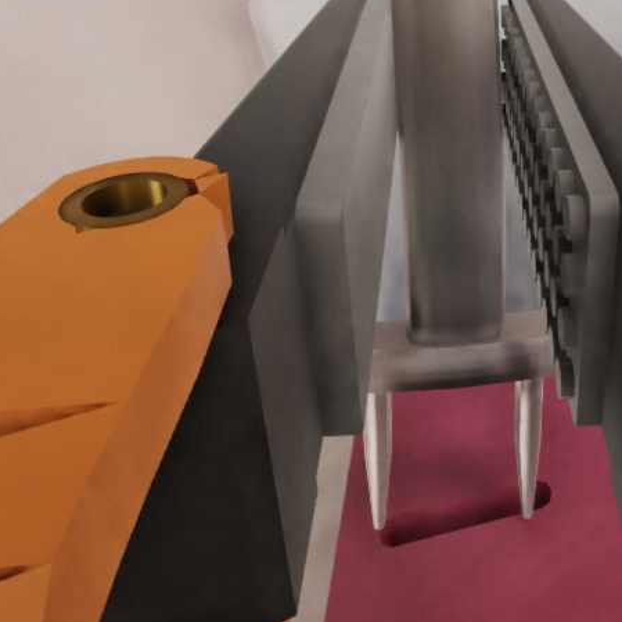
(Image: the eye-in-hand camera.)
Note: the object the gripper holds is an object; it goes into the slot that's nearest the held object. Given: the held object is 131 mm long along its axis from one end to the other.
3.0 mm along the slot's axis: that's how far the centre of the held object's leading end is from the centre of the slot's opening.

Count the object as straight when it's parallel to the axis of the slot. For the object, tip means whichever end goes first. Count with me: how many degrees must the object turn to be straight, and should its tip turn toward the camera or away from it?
2.6 degrees, away from the camera.
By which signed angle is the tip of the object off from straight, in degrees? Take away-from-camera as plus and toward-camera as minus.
-2.6°
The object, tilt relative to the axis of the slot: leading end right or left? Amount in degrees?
Left, 13.1 degrees
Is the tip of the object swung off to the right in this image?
No.
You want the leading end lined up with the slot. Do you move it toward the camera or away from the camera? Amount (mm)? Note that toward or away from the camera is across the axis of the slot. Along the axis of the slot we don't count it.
Away, 5 mm
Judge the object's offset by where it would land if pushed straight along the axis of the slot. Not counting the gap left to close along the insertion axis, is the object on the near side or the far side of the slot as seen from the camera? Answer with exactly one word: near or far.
near
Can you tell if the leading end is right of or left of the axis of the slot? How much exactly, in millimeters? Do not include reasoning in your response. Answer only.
Left, 2 mm
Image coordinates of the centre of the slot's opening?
[465, 513]
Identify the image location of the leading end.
[453, 521]
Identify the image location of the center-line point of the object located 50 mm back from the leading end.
[444, 229]
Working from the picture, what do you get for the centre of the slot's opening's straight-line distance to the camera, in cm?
14.3 cm
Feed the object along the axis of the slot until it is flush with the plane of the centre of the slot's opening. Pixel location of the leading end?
[457, 536]
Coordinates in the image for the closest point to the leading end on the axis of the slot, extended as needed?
[461, 499]
